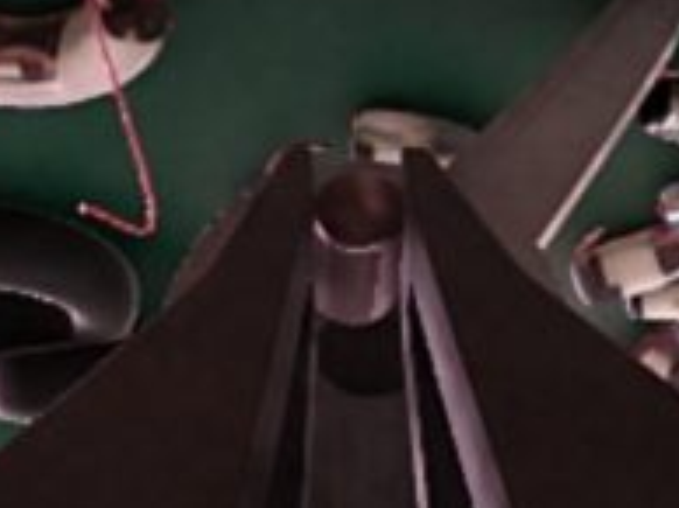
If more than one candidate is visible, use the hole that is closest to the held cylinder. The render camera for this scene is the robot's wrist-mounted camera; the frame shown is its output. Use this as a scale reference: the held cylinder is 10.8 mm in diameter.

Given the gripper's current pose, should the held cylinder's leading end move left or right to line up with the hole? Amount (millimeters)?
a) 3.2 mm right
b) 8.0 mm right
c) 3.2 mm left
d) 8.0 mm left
a
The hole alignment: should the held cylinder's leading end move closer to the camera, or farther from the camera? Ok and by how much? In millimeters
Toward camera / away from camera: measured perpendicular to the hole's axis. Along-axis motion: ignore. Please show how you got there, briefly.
Leading end at (353, 288), hole at (370, 338)
Gap along the axis ≈ 3.8 mm
Pushed straight in, it lands at (351, 299)
Its miss has a component of 35.9 px farther from the camera
Scale that way ≈ 7.23 px/mm
Offset = 35.9 / 7.23 = 5.0 mm
Answer: 5.0 mm closer
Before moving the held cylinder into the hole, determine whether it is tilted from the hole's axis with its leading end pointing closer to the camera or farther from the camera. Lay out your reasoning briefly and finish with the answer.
If it were straight, the held cylinder would be seen about 21° from end-on
It's seen about 30° from end-on
Its rear end leans 30 - 21 = 9° farther from the camera, so its leading end points closer to the camera
Answer: closer
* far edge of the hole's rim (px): (379, 283)
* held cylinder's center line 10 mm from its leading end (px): (357, 246)
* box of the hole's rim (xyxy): [308, 283, 431, 396]
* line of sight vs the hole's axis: 19 degrees
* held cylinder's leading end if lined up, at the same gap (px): (372, 329)
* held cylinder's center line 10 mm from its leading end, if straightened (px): (357, 258)
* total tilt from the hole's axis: 9 degrees
